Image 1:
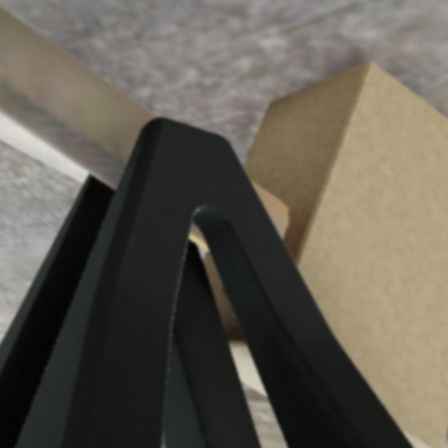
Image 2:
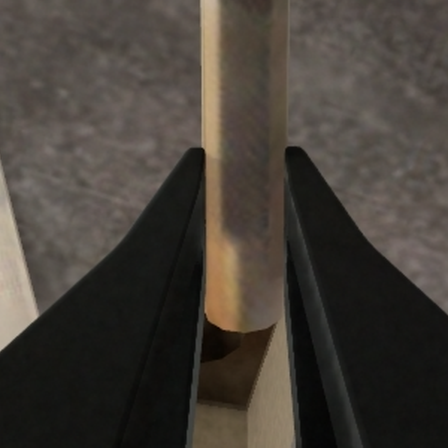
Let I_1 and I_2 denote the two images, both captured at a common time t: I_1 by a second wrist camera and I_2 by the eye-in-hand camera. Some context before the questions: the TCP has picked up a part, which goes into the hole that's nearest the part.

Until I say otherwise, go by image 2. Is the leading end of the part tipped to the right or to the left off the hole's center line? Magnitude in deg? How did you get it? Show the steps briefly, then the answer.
Leading end at (244,307)
50 mm back along its center line: (243,20)
If it were straight, that would be at (242,20)
The difference has a component of 1.6 px to the right
At about 6.33 px/mm, that's 1.6 / 6.33 = 0.3 mm
Its tail end leans asin(0.3 / 50) = 0° that way
Answer: 0 degrees

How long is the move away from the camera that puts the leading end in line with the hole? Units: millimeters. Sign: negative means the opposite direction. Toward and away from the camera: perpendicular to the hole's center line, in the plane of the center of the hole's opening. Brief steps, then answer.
Image 2: leading end at (244,307), hole at (197,332)
Image 1: leading end at (260,236), hole at (252,261)
Let g be the gap along the axis, d the offset away from image 2's camera, and s the offset to the right in image 2
s ≈ 8.1 mm
In image 2 it looks 3.3 mm out along the axis: 0.82 g + 0.57 d - 0.02 s = 3.3
In image 1 it looks -4.2 mm across the axis (down is positive): -0.78 d - 0.62 s = -4.2
Solving: g = 5.0 mm, d = -1.1 mm
Answer: 1.1

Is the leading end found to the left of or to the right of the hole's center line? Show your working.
Leading end at (244,307), hole at (197,332)
Gap along the axis ≈ 5.0 mm
Pushed straight in, it lands at (245,334)
Its miss has a component of 47.4 px to the right
Scale that way ≈ 5.82 px/mm
Offset = 47.4 / 5.82 = 8.1 mm
Answer: Right
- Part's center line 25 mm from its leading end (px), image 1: (140,156)
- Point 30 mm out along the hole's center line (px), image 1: (115,172)
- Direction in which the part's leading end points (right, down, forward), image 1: [0.81, 0.55, 0.21]
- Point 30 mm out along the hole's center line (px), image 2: (193,168)
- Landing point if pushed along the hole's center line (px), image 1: (282,251)

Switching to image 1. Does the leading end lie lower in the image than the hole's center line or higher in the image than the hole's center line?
Higher
